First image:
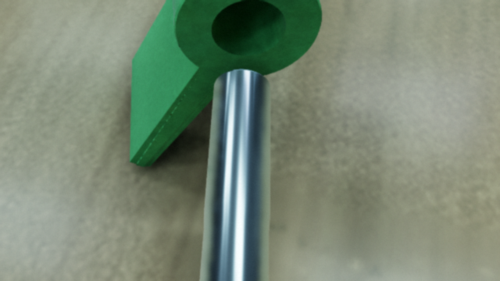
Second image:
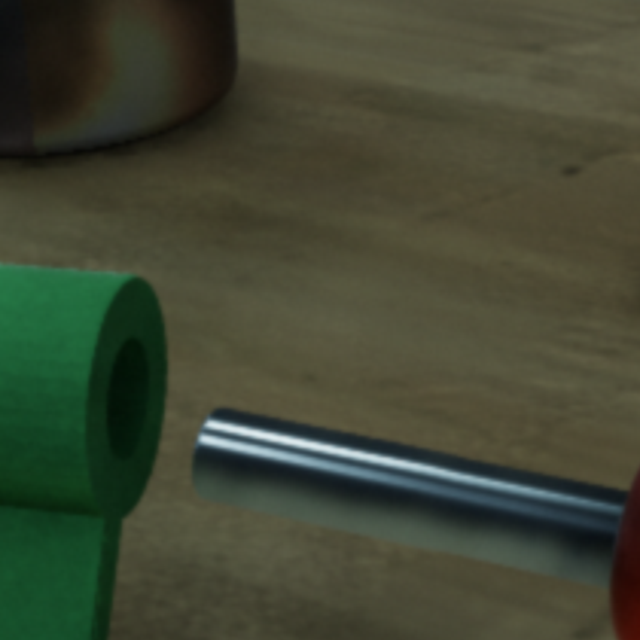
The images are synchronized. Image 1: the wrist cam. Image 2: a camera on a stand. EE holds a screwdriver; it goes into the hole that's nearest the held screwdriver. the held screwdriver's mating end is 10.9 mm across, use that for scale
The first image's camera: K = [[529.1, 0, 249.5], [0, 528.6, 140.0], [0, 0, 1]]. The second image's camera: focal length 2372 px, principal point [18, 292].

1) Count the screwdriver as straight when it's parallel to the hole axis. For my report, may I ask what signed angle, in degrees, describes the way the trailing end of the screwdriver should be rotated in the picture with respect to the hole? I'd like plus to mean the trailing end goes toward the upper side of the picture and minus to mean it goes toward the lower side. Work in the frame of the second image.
+6°

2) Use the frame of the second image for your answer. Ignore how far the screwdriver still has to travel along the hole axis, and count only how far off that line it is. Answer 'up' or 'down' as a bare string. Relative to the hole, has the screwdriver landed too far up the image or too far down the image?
down

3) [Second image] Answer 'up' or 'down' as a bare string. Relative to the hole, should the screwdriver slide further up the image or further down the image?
up

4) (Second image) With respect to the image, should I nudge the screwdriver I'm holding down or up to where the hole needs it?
up

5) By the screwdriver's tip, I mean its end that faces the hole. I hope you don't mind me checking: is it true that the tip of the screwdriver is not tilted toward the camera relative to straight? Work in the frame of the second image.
Yes

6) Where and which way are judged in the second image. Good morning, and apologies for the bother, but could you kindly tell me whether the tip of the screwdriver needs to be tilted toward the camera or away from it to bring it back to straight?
Toward
